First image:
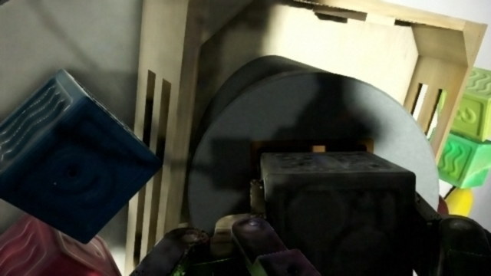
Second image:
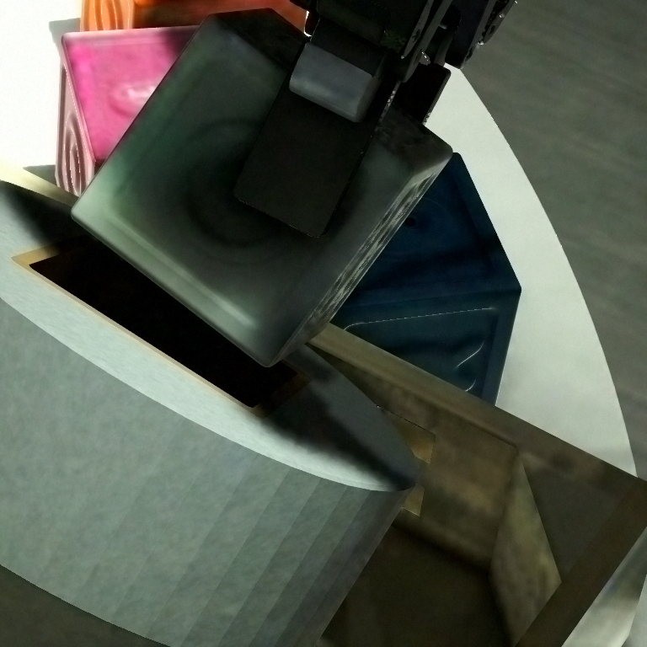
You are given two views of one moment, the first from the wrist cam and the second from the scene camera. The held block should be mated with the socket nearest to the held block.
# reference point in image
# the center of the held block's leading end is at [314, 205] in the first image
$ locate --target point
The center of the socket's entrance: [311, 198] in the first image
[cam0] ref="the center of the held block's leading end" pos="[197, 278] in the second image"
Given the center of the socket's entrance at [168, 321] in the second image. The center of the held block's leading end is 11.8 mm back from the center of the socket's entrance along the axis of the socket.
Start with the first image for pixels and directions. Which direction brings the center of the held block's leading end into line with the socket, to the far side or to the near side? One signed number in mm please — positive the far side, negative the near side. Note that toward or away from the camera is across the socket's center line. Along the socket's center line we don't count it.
0.5
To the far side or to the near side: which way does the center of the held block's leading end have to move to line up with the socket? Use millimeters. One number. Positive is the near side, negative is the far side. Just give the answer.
-0.5
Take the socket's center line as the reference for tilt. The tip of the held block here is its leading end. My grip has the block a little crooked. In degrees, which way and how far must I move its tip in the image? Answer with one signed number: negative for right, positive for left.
-4°
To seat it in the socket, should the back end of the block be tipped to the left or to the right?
left
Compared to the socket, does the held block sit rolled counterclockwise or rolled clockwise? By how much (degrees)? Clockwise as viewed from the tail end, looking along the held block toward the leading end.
Clockwise, 1 deg
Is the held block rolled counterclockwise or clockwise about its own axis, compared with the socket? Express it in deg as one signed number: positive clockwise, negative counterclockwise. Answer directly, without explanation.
1
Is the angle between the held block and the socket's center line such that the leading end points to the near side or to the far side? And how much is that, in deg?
Far side, 4 deg
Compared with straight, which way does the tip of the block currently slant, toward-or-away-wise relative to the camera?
Away from the camera
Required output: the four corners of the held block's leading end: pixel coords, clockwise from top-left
[260, 152], [369, 150], [367, 257], [261, 259]
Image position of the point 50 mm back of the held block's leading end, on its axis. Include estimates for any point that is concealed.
[338, 244]
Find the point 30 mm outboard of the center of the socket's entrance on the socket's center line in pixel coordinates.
[319, 222]
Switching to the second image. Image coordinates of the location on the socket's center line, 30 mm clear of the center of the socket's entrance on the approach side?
[237, 206]
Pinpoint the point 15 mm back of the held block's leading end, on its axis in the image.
[236, 224]
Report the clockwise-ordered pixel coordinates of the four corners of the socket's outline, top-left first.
[26, 265], [93, 242], [298, 373], [251, 408]
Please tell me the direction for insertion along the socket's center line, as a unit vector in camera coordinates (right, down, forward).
[-0.51, 0.84, 0.19]
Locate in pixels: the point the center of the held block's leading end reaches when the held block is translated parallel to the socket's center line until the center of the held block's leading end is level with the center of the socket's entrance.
[170, 323]
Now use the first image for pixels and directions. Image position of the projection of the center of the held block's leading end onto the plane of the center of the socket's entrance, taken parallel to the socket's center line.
[312, 197]
